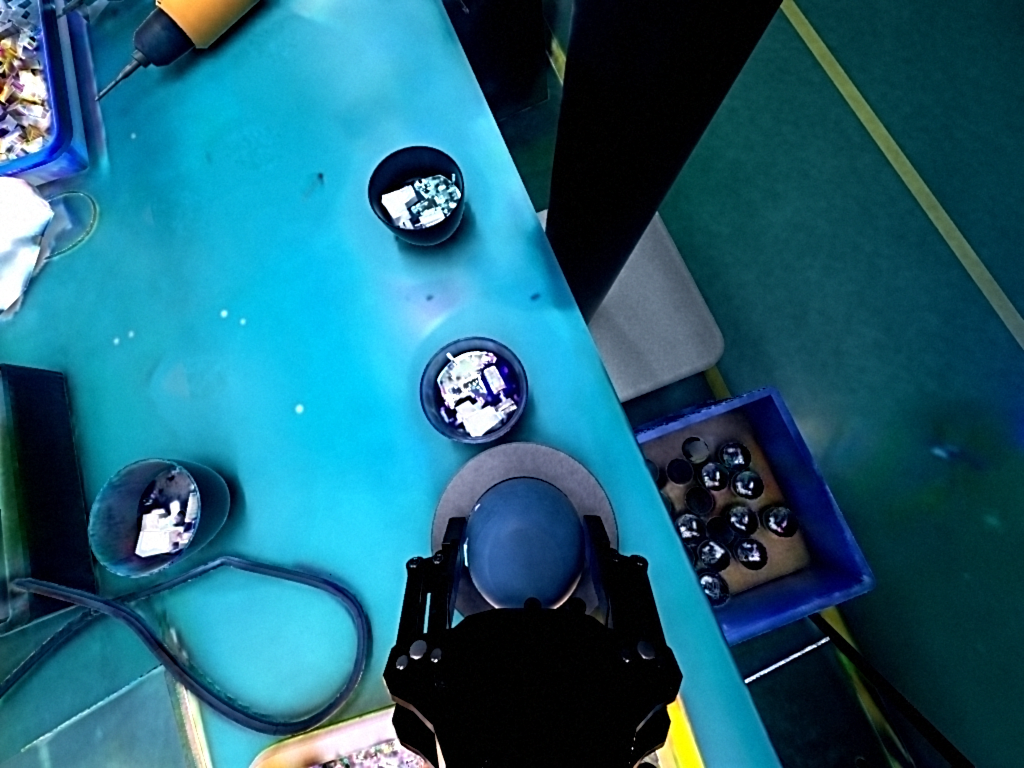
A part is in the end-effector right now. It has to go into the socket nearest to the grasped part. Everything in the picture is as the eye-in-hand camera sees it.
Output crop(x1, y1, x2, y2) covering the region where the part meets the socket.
crop(330, 410, 580, 660)
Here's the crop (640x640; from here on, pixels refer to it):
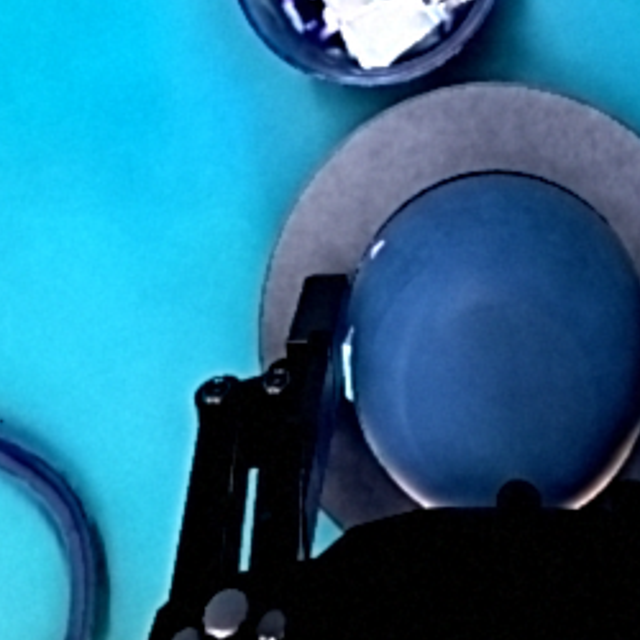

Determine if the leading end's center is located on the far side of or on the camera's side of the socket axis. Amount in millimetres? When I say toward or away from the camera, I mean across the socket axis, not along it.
1.1 mm to the camera's side

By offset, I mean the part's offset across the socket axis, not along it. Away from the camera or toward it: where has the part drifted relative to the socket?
Toward it

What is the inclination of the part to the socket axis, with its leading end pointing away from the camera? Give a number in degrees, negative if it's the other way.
-4
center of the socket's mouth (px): (496, 326)
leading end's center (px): (497, 327)
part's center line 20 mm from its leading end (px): (500, 367)
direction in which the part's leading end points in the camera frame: [0.01, 0.10, 0.99]
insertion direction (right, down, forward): [0.03, 0.17, 0.98]
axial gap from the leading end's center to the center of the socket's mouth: 4.5 mm
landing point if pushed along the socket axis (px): (497, 321)
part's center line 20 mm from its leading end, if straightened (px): (498, 359)
